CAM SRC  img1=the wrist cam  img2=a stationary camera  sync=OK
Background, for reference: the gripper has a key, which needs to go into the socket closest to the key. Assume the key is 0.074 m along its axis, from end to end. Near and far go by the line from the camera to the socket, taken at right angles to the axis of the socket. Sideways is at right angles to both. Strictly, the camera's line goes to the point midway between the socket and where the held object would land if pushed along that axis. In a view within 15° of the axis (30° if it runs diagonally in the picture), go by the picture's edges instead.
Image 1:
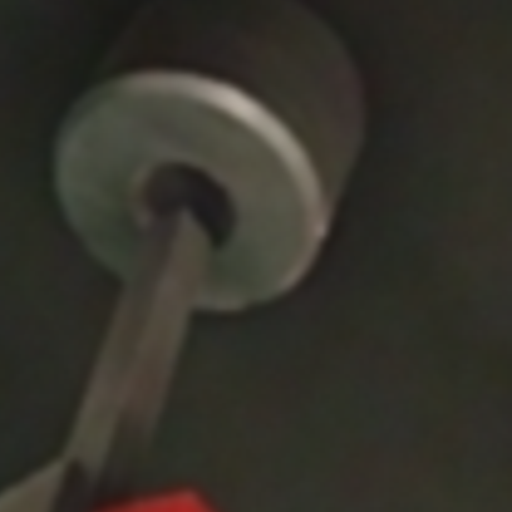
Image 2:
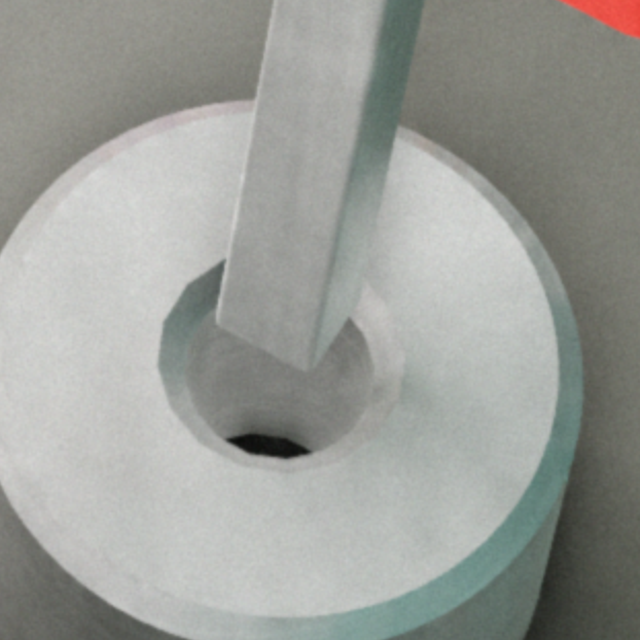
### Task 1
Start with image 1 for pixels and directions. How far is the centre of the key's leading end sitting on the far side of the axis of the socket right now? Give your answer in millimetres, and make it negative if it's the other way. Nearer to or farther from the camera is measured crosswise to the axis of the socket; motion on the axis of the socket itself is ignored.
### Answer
0.3
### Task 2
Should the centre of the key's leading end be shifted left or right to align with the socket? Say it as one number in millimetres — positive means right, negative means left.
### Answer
-1.5
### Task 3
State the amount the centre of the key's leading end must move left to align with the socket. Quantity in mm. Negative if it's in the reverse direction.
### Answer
1.5
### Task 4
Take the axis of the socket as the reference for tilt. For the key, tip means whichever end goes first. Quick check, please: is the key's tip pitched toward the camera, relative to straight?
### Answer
Yes
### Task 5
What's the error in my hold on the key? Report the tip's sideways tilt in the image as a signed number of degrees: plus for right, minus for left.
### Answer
-7°
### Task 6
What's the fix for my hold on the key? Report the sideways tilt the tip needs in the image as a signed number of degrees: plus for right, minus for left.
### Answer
7°
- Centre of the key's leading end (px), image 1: [180, 230]
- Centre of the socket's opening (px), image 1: [181, 206]
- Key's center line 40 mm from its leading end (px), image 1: [113, 433]
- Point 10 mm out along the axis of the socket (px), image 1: [160, 245]
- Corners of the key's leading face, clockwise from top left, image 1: [144, 219], [187, 204], [215, 241], [173, 255]
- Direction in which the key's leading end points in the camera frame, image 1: [0.22, -0.79, 0.57]
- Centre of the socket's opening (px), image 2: [281, 360]
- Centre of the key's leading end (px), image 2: [287, 313]
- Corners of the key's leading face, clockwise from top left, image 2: [265, 248], [362, 299], [309, 379], [210, 327]
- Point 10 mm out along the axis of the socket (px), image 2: [290, 300]
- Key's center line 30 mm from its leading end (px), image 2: [334, 75]
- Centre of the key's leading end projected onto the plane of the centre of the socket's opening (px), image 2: [282, 340]
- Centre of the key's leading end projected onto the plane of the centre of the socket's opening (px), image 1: [189, 212]
